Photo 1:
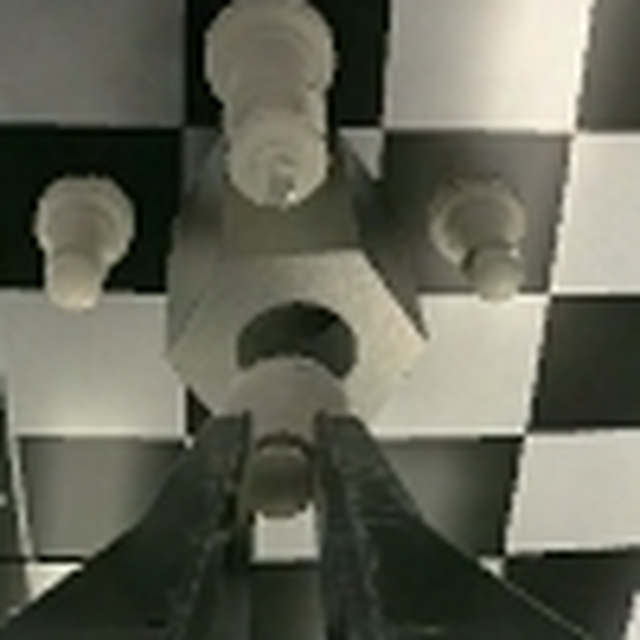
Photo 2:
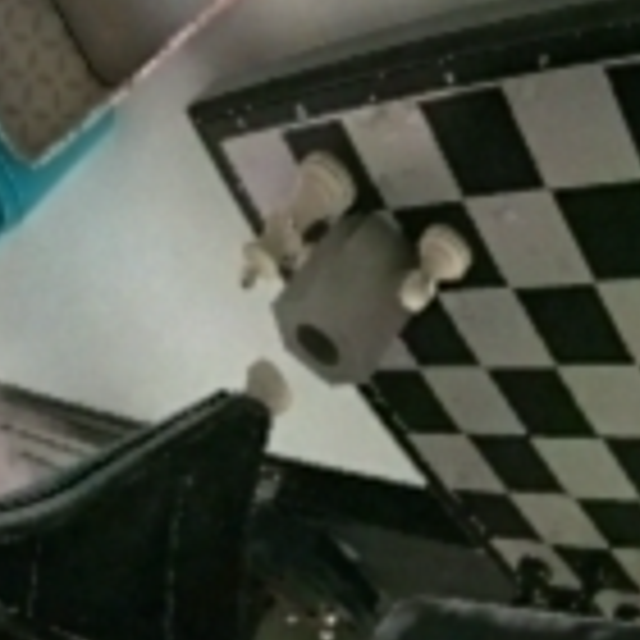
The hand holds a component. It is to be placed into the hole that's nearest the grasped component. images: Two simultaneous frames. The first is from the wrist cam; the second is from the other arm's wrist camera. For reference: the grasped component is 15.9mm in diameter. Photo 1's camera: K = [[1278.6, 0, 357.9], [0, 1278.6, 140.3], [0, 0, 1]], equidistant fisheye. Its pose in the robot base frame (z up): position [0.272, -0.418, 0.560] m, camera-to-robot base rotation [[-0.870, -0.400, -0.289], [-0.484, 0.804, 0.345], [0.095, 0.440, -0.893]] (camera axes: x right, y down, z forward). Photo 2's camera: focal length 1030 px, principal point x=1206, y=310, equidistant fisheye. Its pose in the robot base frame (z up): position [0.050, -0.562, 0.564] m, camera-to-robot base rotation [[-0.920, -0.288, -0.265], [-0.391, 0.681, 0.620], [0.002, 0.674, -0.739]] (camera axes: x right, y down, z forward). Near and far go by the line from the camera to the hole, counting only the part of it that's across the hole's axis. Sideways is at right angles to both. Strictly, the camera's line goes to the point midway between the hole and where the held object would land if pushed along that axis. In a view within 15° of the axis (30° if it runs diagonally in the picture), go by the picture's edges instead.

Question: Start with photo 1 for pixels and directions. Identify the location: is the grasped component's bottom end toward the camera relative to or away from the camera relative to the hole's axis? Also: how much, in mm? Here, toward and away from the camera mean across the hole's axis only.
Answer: toward, 4 mm

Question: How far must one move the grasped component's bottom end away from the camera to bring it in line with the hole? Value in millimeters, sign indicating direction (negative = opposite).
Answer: 4

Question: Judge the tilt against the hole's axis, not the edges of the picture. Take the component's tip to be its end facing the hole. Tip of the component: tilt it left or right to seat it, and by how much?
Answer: Left by 4°

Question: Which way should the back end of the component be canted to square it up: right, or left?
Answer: It should be canted right.

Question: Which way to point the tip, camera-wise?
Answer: Toward the camera.

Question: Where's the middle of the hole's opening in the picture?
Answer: x=296, y=352

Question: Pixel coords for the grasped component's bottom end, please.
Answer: x=288, y=414

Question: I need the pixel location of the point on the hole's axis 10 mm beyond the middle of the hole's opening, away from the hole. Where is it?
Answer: x=300, y=396

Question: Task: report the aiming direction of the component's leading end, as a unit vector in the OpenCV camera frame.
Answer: [0.00, -0.17, 0.98]

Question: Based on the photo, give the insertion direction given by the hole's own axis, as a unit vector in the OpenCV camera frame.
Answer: [-0.09, -0.44, 0.89]

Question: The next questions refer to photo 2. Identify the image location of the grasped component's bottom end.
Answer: x=274, y=383

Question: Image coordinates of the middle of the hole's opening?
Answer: x=317, y=345

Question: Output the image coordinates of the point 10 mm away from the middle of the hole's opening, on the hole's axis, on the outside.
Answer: x=299, y=370

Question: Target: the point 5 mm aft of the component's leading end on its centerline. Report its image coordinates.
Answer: x=262, y=392

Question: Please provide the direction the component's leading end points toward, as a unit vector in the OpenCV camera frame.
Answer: [0.12, -0.45, 0.89]

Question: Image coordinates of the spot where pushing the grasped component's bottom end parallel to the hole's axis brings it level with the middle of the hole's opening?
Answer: x=307, y=336

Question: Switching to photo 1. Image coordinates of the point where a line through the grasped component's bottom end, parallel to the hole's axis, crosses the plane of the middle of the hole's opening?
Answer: x=281, y=332
